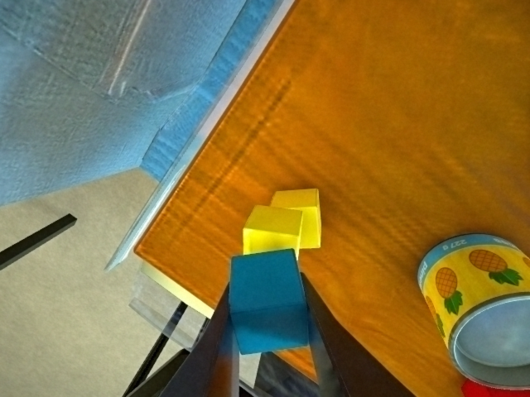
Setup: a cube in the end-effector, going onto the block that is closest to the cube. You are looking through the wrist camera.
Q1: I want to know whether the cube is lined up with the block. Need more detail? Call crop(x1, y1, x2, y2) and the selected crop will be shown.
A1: crop(190, 190, 350, 350)
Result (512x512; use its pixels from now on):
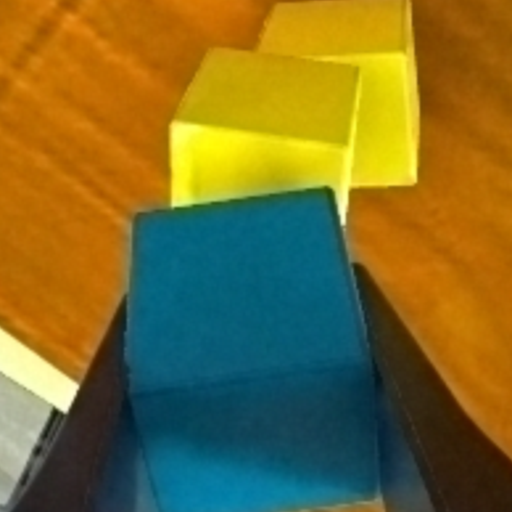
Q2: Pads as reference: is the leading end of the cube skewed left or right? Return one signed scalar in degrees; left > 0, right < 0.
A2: 0
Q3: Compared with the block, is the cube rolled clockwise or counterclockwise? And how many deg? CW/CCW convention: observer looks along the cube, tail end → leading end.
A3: 8° counterclockwise
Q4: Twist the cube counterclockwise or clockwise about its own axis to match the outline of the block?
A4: Clockwise
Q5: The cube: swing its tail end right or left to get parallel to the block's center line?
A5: Left
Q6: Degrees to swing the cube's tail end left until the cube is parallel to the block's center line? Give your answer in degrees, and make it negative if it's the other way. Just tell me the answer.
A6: 16
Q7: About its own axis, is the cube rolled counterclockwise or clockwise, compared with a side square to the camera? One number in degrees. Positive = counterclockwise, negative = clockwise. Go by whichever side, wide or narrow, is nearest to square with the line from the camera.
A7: 3
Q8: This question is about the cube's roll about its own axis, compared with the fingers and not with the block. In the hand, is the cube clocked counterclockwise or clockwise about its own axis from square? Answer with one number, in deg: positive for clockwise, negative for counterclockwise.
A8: -1
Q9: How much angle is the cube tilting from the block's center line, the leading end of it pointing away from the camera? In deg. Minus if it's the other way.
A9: -5
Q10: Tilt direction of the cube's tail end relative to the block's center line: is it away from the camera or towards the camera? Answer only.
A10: Away
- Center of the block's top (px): (255, 215)
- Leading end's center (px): (244, 269)
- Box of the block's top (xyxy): [168, 122, 351, 302]
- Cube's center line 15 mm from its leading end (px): (252, 354)
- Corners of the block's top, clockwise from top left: (168, 122), (351, 144), (337, 302), (169, 277)
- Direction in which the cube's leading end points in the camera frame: [-0.07, -0.53, 0.84]
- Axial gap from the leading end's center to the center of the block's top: 14 mm
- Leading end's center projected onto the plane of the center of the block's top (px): (259, 214)
